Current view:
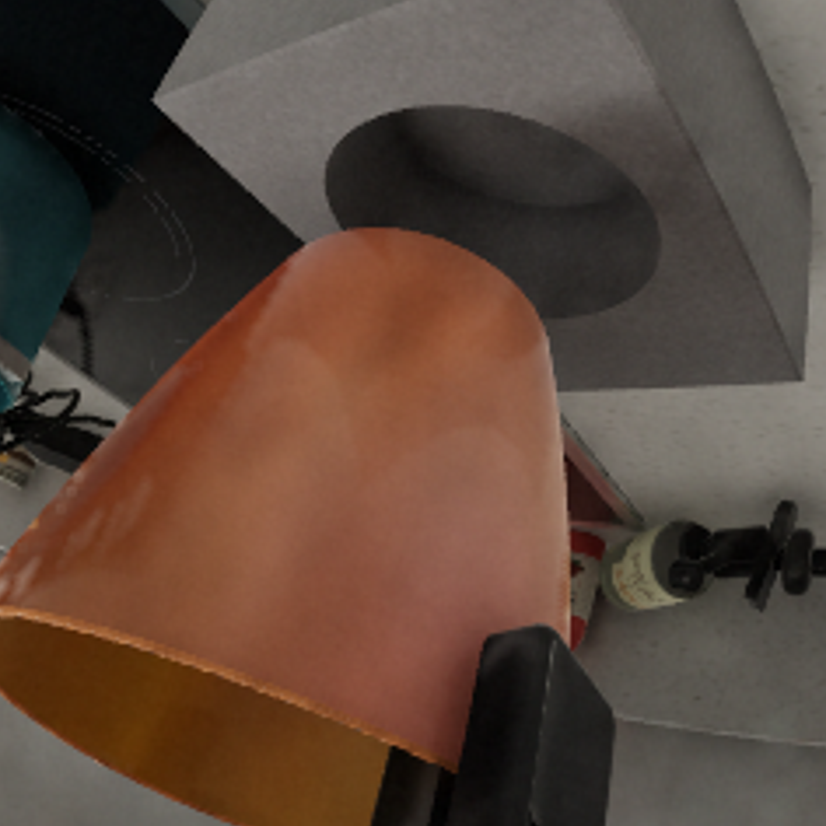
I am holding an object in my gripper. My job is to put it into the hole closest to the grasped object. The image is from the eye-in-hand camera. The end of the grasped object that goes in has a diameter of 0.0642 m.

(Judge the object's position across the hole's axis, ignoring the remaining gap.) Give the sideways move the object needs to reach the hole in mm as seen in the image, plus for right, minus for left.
+8 mm

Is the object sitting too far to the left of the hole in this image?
Yes

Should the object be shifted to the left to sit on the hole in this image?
No

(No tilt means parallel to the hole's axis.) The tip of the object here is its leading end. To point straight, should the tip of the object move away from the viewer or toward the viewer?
toward

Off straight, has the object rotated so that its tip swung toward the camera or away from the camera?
Away from the camera
